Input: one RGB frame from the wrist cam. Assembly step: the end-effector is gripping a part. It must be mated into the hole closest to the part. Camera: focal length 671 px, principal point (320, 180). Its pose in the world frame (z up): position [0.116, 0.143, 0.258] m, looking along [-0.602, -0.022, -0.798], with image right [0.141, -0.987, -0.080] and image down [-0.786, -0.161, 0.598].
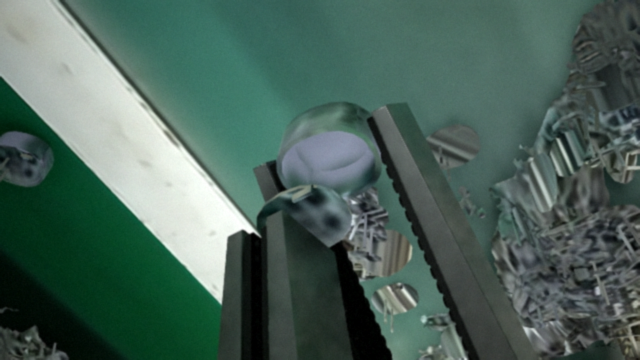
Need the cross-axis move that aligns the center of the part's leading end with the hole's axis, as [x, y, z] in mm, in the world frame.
[7.8, -4.1, 0.0]
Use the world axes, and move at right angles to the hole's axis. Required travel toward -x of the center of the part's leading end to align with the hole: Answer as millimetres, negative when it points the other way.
-8
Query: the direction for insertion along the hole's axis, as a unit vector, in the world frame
[0.00, 0.00, -1.00]
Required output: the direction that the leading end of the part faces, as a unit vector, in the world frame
[0.01, 0.02, -1.00]
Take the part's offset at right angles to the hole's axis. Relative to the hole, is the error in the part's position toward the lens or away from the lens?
Away from the lens
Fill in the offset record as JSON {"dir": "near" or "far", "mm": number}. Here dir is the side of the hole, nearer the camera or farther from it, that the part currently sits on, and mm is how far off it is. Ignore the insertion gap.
{"dir": "far", "mm": 8}
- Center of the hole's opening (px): (328, 167)
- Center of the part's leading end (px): (304, 219)
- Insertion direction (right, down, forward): [0.08, -0.60, 0.80]
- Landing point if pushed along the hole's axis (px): (308, 188)
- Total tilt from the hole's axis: 1.0 deg
